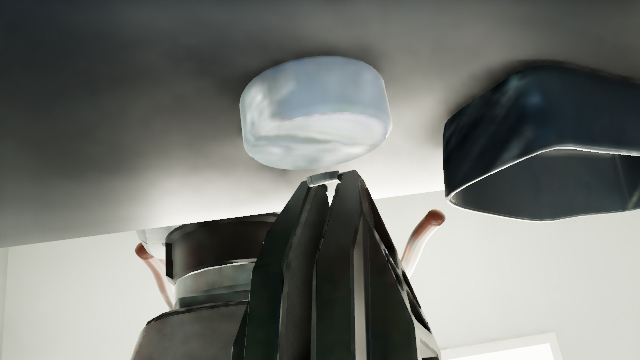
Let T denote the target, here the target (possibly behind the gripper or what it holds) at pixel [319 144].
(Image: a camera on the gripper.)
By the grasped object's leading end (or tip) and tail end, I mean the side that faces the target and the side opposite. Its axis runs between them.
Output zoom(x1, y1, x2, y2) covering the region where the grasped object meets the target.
zoom(170, 40, 460, 330)
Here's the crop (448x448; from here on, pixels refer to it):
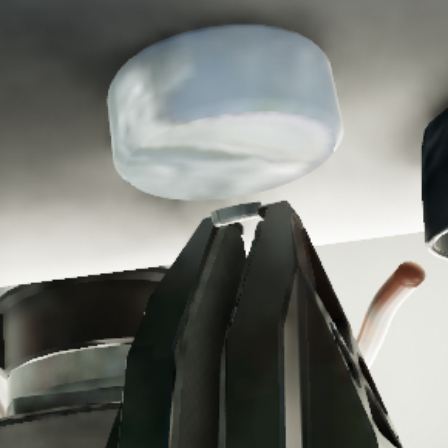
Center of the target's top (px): (230, 161)
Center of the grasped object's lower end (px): (235, 207)
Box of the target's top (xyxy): [118, 107, 342, 202]
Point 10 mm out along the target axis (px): (240, 220)
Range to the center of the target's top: 11.6 cm
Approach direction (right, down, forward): [-0.14, -0.94, 0.32]
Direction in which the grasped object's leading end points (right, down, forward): [-0.27, -0.96, 0.03]
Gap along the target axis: 8 mm
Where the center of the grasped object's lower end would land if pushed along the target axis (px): (228, 161)

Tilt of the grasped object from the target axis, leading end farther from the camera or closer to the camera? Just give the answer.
Closer

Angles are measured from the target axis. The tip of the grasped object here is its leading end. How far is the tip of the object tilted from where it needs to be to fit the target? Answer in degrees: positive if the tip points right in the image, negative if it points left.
-7°

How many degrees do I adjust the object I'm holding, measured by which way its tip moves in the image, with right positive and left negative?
7°
